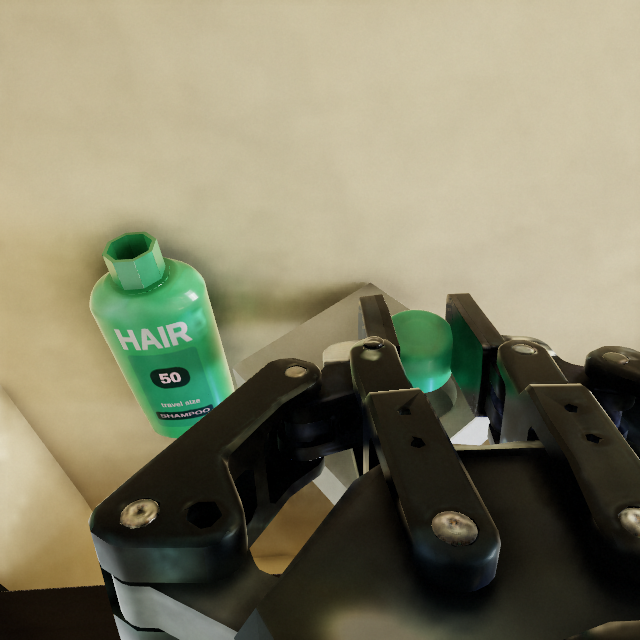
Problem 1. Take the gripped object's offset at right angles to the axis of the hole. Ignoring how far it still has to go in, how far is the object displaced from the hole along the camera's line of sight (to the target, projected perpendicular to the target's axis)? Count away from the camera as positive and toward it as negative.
+4 mm

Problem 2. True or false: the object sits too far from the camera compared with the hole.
True

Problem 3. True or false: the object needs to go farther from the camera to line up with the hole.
False

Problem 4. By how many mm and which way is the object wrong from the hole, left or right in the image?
2 mm left
